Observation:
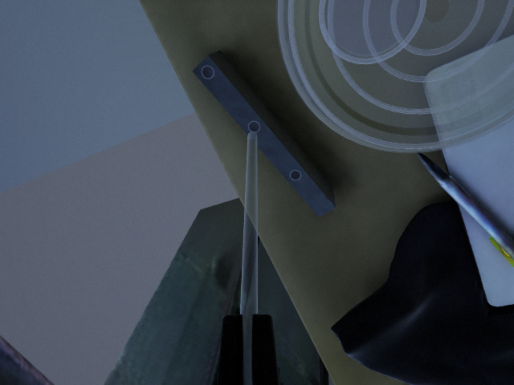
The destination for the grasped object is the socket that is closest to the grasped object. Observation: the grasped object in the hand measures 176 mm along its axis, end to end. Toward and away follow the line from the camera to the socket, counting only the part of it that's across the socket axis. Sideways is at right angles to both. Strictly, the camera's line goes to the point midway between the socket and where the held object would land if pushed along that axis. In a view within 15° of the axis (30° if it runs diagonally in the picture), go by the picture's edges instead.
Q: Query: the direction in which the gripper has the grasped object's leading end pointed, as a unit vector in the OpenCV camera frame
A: [0.00, -0.62, 0.78]
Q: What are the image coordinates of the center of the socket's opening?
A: (254, 126)
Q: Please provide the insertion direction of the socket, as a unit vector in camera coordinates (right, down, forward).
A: [0.13, -0.48, 0.87]
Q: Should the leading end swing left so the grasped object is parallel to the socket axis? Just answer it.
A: no
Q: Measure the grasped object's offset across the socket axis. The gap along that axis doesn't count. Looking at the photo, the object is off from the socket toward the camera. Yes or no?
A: No
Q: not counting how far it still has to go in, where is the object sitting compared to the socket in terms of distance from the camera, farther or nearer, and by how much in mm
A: farther, 4 mm
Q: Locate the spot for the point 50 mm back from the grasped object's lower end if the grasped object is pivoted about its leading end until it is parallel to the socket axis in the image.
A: (238, 168)
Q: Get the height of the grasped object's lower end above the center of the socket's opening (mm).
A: 4 mm
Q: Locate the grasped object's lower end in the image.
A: (252, 135)
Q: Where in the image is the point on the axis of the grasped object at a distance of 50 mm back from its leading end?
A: (251, 182)
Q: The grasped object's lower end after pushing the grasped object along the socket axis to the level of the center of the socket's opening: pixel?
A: (253, 133)
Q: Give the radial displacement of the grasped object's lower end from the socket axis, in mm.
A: 5 mm
